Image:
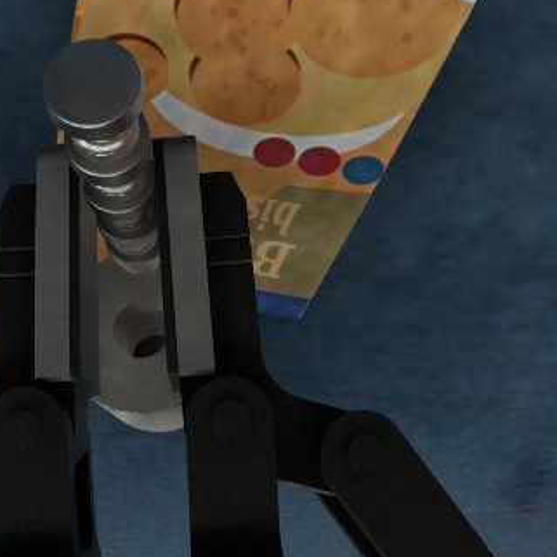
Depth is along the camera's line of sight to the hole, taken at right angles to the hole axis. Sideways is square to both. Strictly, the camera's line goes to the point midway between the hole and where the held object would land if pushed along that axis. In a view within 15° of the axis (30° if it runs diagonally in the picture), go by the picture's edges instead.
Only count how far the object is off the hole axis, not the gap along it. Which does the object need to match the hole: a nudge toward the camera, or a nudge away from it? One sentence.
It needs a nudge toward the camera.

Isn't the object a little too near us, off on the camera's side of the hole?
No

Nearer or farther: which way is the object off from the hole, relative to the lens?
Farther

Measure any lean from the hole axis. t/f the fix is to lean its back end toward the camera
false

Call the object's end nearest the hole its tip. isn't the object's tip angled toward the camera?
no

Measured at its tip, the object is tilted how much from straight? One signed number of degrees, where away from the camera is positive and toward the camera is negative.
+4°

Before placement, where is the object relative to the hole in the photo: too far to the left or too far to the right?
It's too far to the right.

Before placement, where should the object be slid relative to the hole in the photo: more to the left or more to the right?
It should be slid more to the left.

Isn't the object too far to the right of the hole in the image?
Yes
